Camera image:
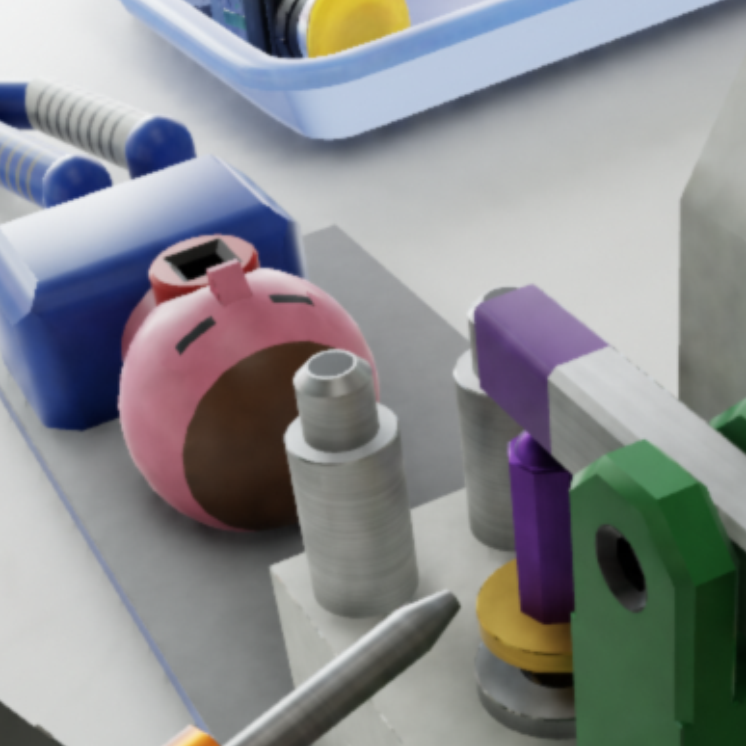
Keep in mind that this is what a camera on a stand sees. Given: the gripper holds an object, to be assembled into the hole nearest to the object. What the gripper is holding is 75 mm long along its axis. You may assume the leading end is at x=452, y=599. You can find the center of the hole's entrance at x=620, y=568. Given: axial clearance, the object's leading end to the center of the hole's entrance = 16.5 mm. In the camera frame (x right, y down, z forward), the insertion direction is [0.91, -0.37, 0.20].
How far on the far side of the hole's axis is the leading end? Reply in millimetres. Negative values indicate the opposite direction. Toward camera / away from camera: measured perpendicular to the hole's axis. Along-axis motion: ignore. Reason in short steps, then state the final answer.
Leading end at x=452, y=599, hole at x=620, y=568
Gap along the axis ≈ 16.5 mm
Pushed straight in, it lands at x=577, y=548
Its miss has a component of 32.4 px away from the camera
Scale that way ≈ 3.5 px/mm
Offset = 32.4 / 3.5 = 9.3 mm
Answer: +9.3

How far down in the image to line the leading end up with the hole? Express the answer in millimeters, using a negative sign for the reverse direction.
+4.0

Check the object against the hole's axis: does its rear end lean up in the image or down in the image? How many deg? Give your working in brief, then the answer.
Leading end at x=452, y=599
20 mm back along its center line: x=320, y=703
If it were straight, that would be at x=294, y=664
The difference has a component of 46.0 px down in the image
At about 8.91 px/mm, that's 46.0 / 8.91 = 5.2 mm
Its rear end leans asin(5.2 / 20) = 15° that way, so its leading end points up in the image
Answer: 15° down

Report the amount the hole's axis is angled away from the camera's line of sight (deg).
66

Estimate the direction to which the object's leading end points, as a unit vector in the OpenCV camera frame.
[0.77, -0.59, 0.25]
